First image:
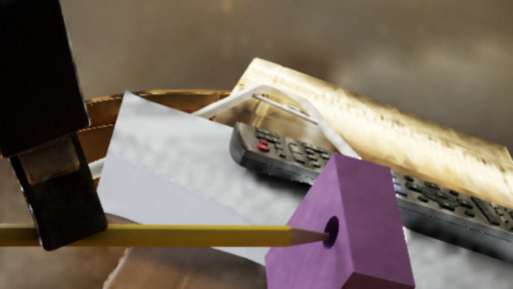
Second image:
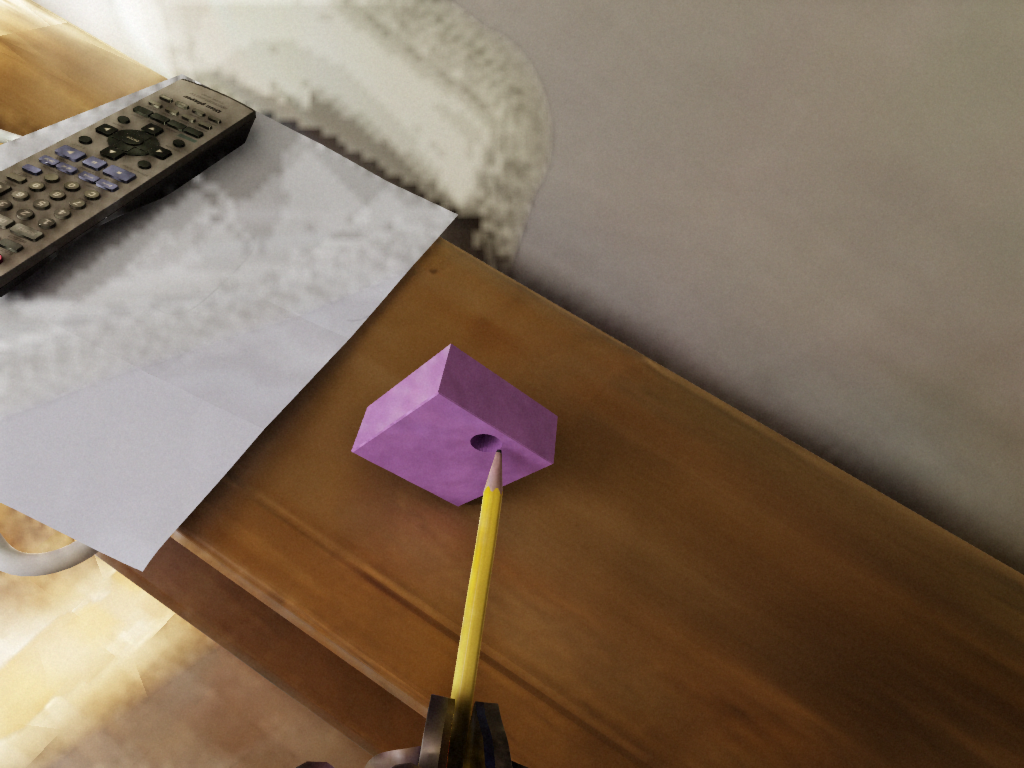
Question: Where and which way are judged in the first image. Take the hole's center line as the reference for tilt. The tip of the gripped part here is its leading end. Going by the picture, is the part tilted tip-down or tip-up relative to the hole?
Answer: tip-up

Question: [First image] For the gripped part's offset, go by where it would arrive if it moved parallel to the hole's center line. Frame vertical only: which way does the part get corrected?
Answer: Toward the top

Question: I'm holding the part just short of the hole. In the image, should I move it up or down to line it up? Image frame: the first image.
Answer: up

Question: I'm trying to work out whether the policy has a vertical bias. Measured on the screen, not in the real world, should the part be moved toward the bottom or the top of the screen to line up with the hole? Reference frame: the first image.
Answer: Top

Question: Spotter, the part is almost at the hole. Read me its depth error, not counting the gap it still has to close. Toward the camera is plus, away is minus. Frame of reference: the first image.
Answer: +5.2 mm
